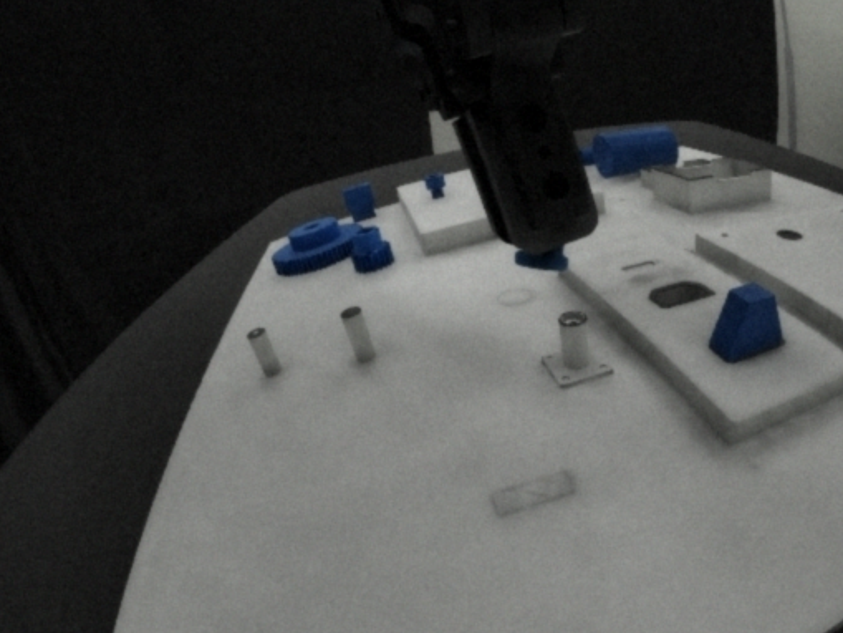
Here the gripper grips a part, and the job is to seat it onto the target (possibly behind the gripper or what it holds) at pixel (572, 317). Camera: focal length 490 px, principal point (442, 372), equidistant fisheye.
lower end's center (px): (540, 266)
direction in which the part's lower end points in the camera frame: [-0.07, 0.93, 0.35]
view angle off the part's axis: 83°
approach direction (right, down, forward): [0.22, 0.81, 0.54]
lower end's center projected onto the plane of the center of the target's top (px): (548, 324)

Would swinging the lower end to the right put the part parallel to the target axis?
yes

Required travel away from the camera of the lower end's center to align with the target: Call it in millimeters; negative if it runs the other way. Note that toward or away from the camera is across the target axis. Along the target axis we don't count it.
2.4

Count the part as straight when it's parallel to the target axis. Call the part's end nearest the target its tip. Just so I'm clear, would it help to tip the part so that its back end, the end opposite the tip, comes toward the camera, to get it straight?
Yes
